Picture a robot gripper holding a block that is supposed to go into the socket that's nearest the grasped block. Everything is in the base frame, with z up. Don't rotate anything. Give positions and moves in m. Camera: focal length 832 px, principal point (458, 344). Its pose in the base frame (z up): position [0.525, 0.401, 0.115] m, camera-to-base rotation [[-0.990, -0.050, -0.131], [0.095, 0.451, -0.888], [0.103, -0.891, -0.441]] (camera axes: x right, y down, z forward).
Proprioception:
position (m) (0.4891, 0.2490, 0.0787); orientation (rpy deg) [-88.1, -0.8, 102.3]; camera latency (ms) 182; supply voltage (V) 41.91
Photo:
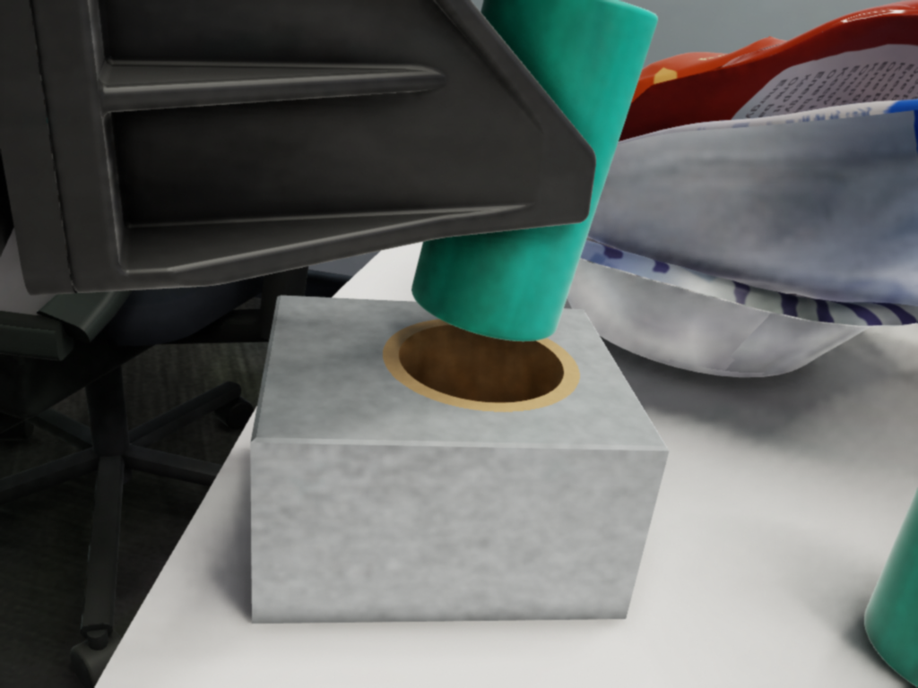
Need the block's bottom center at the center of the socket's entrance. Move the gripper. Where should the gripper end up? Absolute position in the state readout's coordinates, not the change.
(0.4889, 0.2526, 0.0694)
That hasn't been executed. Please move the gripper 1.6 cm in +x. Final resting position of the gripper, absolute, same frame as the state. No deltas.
(0.5051, 0.2490, 0.0787)
